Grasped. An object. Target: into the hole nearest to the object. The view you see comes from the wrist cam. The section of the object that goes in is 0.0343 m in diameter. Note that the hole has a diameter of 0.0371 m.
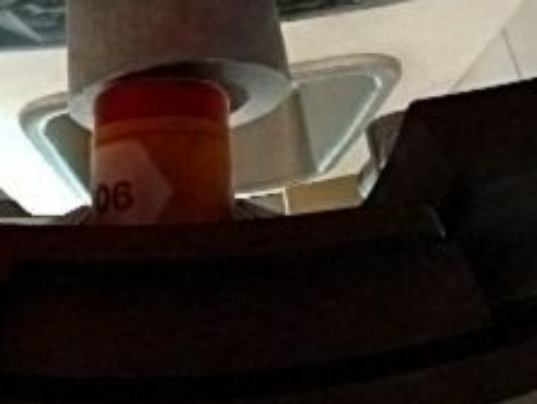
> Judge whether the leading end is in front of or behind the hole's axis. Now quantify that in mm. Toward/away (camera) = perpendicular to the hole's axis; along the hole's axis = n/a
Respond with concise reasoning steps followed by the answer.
Leading end at [160, 97], hole at [181, 106]
Gap along the axis ≈ 1.5 mm
Pushed straight in, it lands at [159, 92]
Its miss has a component of 16.3 px toward the viewer
Scale that way ≈ 1.29 px/mm
Offset = 16.3 / 1.29 = 12.6 mm
=> in front, 12.6 mm
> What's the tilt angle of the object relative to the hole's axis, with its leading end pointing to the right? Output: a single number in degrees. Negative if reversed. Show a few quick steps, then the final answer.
Leading end at [160, 97]
20 mm back along its center line: [162, 173]
If it were straight, that would be at [167, 172]
The difference has a component of 5.7 px to the left
At about 4.21 px/mm, that's 5.7 / 4.21 = 1.4 mm
Its rear end leans asin(1.4 / 20) = 4° that way, so its leading end points to the right
=> +4
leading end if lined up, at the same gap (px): [182, 111]
